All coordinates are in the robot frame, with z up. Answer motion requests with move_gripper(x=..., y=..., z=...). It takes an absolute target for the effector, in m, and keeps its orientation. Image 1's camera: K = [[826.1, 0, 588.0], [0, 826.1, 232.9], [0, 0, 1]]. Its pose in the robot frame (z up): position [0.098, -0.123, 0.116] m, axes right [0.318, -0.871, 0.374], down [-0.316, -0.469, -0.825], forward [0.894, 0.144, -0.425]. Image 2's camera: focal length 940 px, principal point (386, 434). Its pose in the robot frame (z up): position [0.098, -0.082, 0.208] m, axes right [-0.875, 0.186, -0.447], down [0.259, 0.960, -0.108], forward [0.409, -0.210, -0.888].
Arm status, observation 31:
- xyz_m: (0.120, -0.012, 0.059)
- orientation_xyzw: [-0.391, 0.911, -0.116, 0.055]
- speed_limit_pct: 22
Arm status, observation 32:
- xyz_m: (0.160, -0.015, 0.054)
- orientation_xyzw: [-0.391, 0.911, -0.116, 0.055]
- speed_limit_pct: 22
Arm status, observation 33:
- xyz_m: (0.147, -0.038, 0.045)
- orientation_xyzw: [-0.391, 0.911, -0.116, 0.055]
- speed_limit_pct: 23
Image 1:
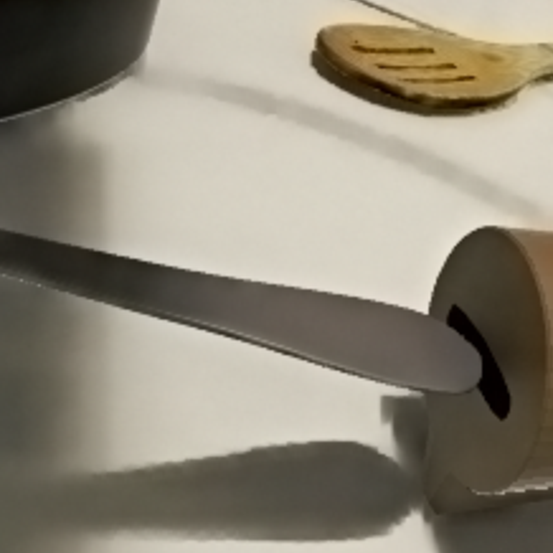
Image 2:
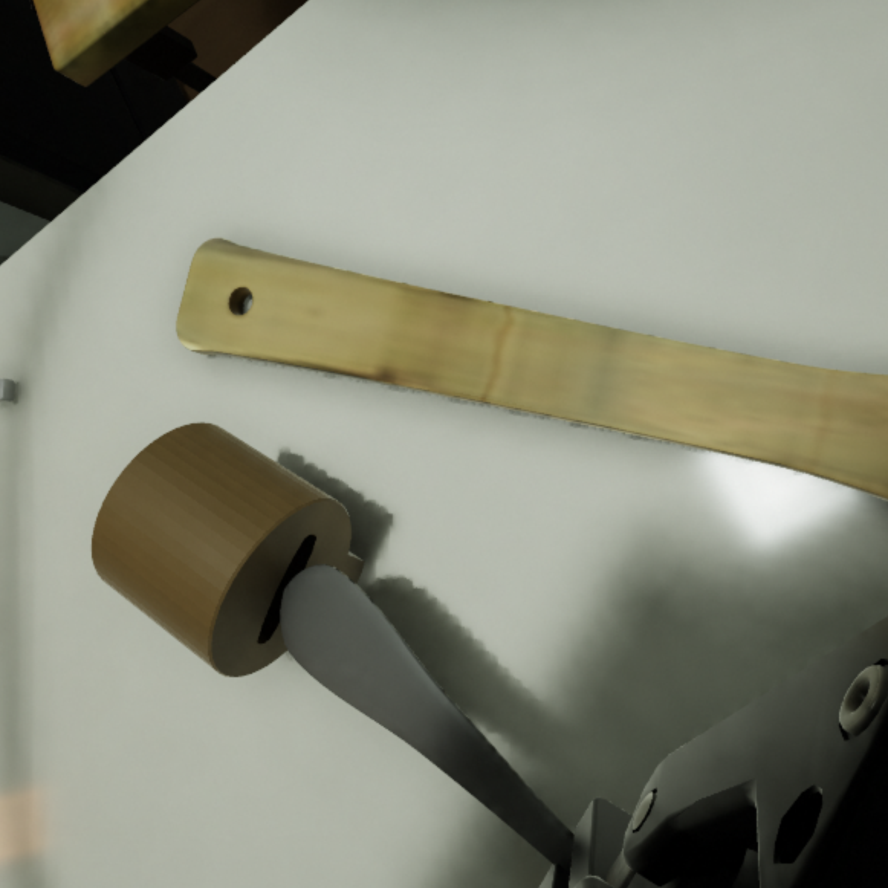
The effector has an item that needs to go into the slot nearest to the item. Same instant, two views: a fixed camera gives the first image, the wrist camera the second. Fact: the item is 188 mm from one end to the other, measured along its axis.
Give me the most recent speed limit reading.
23%
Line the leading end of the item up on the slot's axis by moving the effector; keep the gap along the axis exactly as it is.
move_gripper(x=0.147, y=-0.038, z=0.045)
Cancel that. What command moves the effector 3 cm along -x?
move_gripper(x=0.117, y=-0.038, z=0.045)
